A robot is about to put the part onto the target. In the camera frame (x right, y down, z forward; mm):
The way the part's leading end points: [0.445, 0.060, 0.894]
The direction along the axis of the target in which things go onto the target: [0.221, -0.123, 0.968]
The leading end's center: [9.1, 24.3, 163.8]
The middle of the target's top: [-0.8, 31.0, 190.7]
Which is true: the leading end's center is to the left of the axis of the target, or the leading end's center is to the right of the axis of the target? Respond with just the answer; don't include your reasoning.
Right
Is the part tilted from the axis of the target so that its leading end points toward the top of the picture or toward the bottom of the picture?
Down
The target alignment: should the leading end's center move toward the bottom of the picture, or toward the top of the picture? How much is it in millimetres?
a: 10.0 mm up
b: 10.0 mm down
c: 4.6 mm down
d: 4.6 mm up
b
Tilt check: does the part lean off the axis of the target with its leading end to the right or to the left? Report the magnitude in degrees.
14° right
